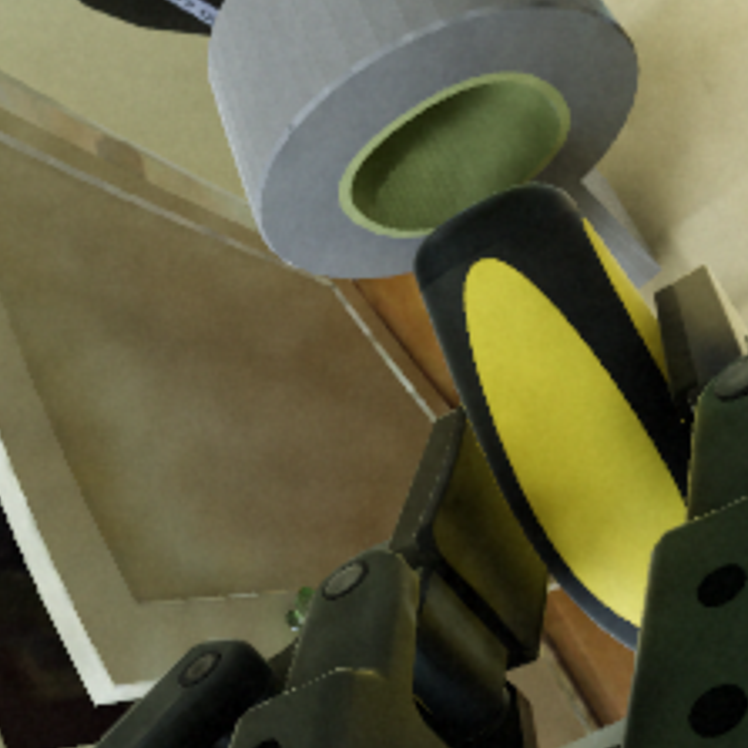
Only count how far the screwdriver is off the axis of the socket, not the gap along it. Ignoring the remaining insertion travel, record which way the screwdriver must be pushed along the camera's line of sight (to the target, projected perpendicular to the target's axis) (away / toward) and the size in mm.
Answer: Toward, 7.7 mm

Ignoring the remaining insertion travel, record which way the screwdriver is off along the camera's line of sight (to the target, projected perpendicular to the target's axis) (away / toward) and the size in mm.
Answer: Away, 7.7 mm

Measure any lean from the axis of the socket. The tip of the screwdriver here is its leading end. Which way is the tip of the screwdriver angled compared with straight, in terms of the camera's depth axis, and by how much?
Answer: Toward the camera, 16°
